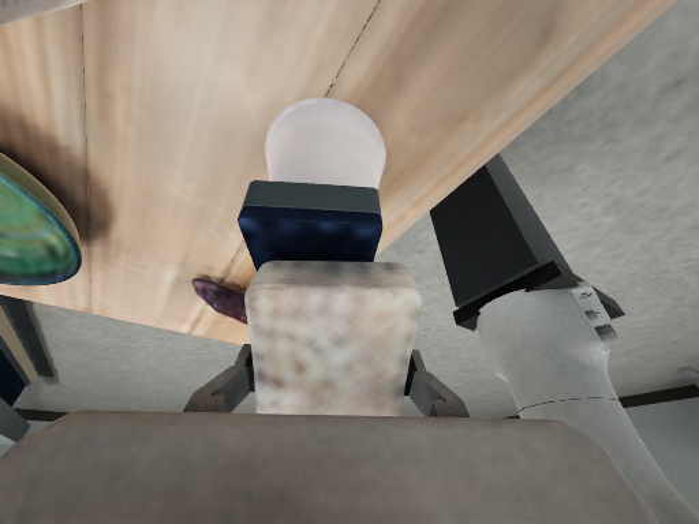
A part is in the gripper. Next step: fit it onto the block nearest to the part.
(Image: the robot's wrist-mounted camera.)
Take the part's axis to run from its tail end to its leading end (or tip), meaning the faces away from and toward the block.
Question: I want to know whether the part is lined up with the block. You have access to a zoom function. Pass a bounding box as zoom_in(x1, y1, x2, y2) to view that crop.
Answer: zoom_in(140, 120, 490, 470)
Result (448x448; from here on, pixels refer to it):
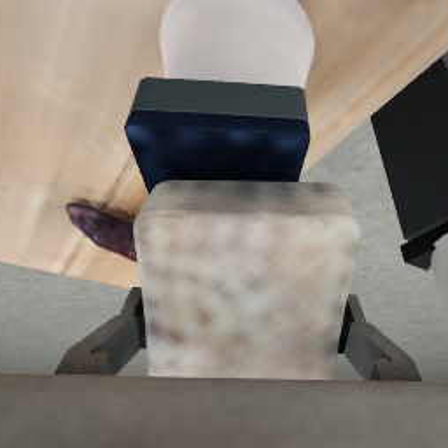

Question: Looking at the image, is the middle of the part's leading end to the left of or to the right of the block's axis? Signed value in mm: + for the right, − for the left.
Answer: 10.3

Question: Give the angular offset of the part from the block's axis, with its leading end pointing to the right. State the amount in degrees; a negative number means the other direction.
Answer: 1

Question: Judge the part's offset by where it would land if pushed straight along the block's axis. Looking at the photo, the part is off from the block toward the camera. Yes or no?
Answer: No

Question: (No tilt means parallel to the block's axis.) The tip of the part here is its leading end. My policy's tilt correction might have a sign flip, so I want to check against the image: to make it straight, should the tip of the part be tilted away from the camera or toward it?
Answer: The tip should be tilted toward the camera.

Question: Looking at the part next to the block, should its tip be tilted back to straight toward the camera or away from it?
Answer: Its tip should be tilted back toward the camera.

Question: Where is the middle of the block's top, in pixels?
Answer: (224,229)

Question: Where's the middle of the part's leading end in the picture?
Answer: (244,299)

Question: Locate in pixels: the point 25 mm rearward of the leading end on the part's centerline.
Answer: (242,347)

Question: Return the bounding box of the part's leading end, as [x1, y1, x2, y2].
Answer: [154, 178, 344, 387]

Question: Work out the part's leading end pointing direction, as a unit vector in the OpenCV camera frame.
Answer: [-0.04, -0.43, 0.90]

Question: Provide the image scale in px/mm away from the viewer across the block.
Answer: 1.1

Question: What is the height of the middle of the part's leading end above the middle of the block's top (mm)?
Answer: 29.5 mm

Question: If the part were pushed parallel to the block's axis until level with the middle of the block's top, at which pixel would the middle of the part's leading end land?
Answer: (246,240)
